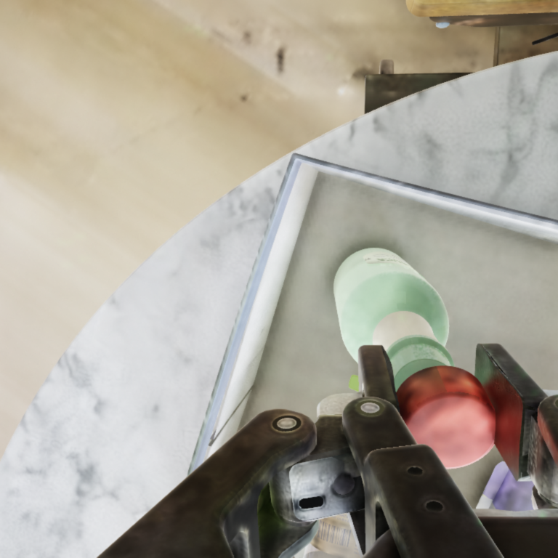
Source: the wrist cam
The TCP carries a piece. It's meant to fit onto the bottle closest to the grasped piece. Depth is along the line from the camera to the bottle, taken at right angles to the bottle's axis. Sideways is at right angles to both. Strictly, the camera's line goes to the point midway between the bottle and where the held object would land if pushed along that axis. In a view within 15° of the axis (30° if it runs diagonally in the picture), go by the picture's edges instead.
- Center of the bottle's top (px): (425, 391)
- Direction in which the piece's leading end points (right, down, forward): [0.03, -0.39, 0.92]
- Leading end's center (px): (439, 403)
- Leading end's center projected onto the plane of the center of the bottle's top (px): (433, 389)
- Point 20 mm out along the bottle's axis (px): (435, 416)
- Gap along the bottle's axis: 12.1 mm

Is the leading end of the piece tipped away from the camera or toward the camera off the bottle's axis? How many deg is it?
15° toward
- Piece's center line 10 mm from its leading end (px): (447, 425)
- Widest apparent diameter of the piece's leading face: 93 px
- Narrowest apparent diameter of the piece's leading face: 74 px
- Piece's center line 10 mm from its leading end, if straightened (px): (444, 416)
